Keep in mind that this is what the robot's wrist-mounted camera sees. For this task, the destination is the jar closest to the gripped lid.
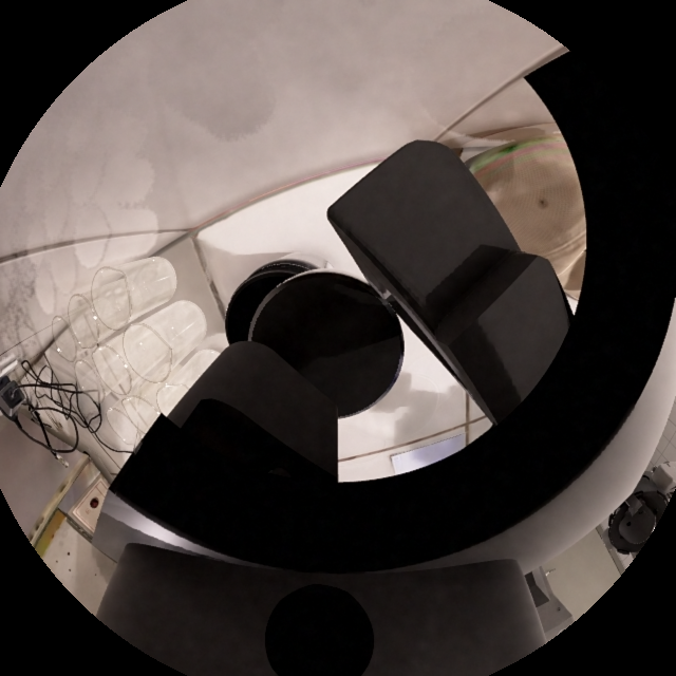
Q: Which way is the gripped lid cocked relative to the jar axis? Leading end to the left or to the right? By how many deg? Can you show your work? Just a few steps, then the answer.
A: Leading end at [327, 340]
10 mm back along its center line: [325, 349]
If it were straight, that would be at [326, 350]
The difference has a component of 1.5 px to the left
At about 2.38 px/mm, that's 1.5 / 2.38 = 0.6 mm
Its rear end leans asin(0.6 / 10) = 3° that way, so its leading end points to the right
=> 3 degrees right
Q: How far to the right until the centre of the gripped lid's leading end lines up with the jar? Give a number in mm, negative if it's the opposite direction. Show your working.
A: Leading end at [327, 340], jar at [279, 332]
Gap along the axis ≈ 4.4 mm
Pushed straight on, it lands at [327, 337]
Its miss has a component of 47.5 px to the right
Scale that way ≈ 2.12 px/mm
Offset = 47.5 / 2.12 = 22.4 mm
=> -22.4
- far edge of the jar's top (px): [268, 381]
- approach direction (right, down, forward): [-0.01, -0.39, 0.92]
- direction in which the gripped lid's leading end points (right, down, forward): [0.03, -0.33, 0.94]
